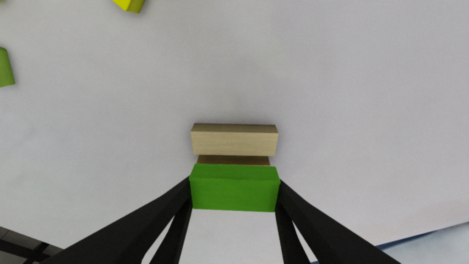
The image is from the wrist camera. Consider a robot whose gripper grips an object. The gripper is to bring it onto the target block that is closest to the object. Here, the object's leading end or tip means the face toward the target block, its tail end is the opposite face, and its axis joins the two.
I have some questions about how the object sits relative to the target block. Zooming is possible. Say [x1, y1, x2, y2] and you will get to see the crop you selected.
[150, 90, 320, 260]
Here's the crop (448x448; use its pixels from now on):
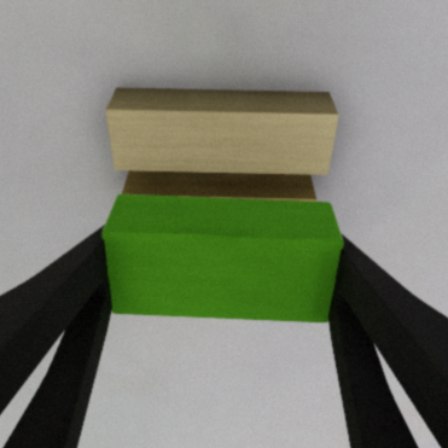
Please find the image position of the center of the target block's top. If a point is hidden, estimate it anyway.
(221, 144)
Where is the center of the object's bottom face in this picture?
(222, 237)
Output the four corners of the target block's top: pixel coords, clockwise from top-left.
(104, 109), (340, 114), (328, 175), (113, 171)
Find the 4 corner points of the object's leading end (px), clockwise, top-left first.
(116, 192), (332, 201), (318, 279), (124, 270)
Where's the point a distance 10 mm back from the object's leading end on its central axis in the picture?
(221, 265)
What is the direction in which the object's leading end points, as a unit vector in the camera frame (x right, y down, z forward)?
[0.03, -0.43, 0.90]
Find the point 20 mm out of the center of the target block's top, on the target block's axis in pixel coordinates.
(220, 185)
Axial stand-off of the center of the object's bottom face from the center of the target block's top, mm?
30 mm
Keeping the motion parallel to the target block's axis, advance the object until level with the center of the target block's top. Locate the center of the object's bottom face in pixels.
(223, 168)
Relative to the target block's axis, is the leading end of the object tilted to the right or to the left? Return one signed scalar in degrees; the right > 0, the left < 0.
1
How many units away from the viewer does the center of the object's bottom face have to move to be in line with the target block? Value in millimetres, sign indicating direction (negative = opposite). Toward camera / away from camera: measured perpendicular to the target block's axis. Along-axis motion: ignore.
-10
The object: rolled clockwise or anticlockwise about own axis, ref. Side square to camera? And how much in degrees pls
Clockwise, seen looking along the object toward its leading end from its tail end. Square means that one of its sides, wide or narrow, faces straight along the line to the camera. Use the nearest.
0°
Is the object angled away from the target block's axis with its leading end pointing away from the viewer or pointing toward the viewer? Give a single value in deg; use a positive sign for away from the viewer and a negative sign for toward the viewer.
6
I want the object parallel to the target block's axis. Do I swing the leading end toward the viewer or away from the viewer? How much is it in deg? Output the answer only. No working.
toward, 6°
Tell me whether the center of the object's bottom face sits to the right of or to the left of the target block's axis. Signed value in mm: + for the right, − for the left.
1
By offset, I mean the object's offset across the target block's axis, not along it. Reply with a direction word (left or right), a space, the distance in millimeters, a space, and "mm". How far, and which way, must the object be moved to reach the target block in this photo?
left 1 mm
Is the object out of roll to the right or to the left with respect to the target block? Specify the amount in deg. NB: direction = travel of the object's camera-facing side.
0°
